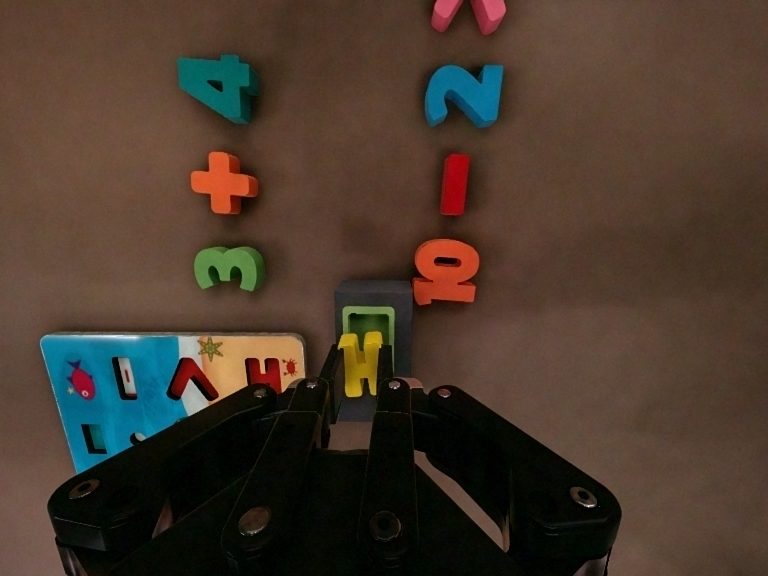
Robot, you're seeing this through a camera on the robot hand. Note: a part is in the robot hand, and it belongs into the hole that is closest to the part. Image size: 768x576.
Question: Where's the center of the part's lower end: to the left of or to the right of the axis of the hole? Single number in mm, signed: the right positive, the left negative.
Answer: -0.5
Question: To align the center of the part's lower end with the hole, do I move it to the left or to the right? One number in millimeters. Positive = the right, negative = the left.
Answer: 0.5
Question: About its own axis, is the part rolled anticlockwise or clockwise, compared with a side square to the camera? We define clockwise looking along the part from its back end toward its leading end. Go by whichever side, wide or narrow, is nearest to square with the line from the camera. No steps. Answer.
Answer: anticlockwise
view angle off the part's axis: 34°
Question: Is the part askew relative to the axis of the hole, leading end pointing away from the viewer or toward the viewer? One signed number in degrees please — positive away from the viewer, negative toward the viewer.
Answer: -7
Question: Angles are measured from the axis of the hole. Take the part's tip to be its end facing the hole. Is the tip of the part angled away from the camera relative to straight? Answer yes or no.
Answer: no
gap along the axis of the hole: 3.6 mm
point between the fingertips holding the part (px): (363, 362)
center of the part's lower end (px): (364, 357)
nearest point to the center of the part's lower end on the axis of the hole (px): (368, 343)
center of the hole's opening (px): (368, 341)
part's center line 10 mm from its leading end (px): (363, 368)
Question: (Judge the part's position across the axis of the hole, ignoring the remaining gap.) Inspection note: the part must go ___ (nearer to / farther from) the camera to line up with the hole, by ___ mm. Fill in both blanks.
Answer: Nearer to, 8.5 mm
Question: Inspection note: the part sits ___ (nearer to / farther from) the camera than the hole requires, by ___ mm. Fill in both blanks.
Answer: Farther from, 8.5 mm
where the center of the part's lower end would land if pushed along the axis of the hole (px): (365, 354)
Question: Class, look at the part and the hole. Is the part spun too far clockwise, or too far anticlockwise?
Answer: anticlockwise
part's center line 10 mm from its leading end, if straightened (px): (363, 366)
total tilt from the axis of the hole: 7°
